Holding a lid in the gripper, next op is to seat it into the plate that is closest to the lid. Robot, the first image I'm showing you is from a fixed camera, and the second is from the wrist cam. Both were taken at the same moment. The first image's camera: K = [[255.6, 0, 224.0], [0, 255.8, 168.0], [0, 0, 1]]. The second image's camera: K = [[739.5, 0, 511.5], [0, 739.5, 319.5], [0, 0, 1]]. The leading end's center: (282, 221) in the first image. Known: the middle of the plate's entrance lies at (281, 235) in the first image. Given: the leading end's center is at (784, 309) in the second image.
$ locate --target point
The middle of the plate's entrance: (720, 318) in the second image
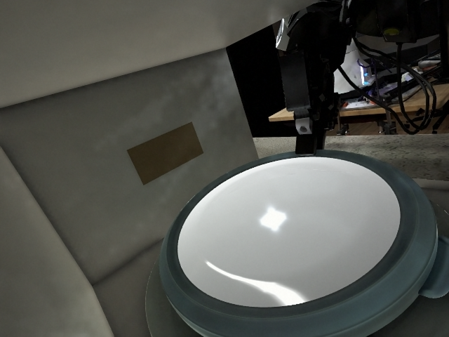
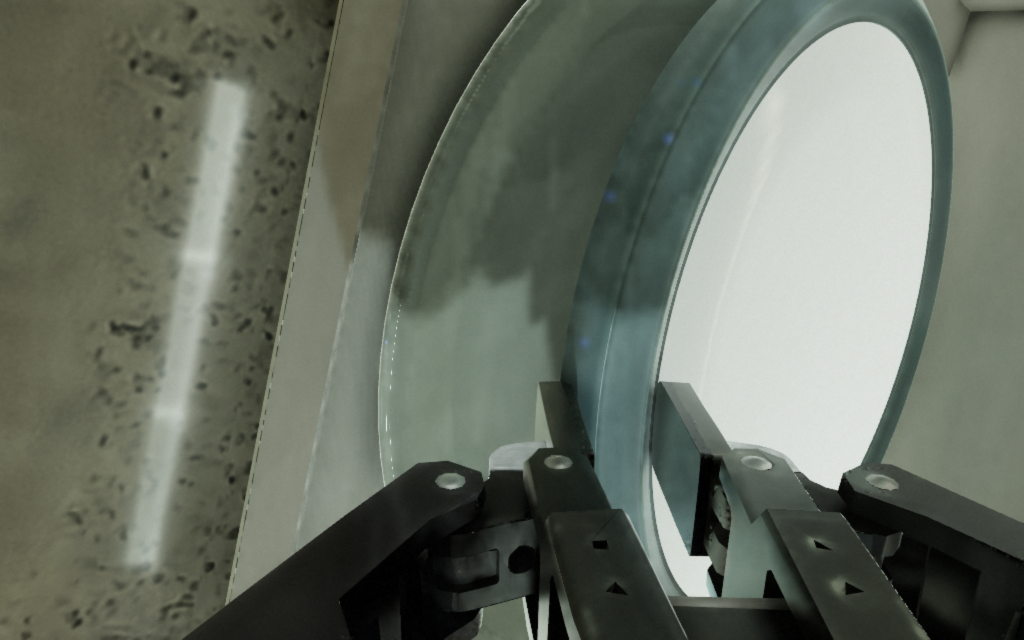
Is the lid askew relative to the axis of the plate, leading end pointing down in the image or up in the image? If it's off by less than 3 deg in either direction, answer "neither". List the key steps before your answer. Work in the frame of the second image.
Leading end at (784, 309)
10 mm back along its center line: (814, 315)
If it were straight, that would be at (812, 317)
The difference has a component of 2.1 px up in the image
At about 3.16 px/mm, that's 2.1 / 3.16 = 0.7 mm
Its back end leans asin(0.7 / 10) = 4° that way, so its leading end points down in the image
=> Down
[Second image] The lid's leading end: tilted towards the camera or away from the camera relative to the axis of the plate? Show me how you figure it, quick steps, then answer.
If it were straight, the lid would be seen about 62° from end-on
It's seen about 67° from end-on
Its back end leans 67 - 62 = 5° away from the camera, so its leading end points towards the camera
=> Towards
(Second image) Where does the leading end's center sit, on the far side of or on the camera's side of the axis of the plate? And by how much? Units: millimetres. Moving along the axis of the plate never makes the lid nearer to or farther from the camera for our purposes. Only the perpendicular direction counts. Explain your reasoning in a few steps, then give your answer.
The second image: leading end at (784, 309), plate at (720, 318)
The first image: leading end at (282, 221), plate at (281, 235)
Let g be the gap along the axis, d the offset away from the second image's camera, and s the offset downward in the second image
s ≈ -9.5 mm
In the second image it looks 17.9 mm out along the axis: 0.85 g + 0.53 d + 0.01 s = 17.9
In the first image it looks 11.2 mm out along the axis: 0.81 g - 0.35 d + 0.48 s = 11.2
Solving: g = 20.2 mm, d = 1.6 mm
=> 1.6 mm to the far side
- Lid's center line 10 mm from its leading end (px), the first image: (279, 212)
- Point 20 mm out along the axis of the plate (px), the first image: (276, 218)
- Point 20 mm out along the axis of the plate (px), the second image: (771, 335)
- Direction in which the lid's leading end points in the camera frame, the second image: [-0.70, -0.23, 0.68]
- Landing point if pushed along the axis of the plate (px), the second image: (732, 293)
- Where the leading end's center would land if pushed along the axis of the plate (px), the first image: (288, 239)
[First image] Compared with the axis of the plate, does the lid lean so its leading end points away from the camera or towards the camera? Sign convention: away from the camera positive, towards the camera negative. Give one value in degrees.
6
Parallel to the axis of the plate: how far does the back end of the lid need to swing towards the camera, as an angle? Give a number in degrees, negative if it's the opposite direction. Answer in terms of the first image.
-6
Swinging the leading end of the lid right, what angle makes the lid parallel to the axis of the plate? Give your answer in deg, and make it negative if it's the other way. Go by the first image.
-1
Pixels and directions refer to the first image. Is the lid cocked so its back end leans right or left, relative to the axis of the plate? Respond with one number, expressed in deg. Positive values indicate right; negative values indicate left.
-1
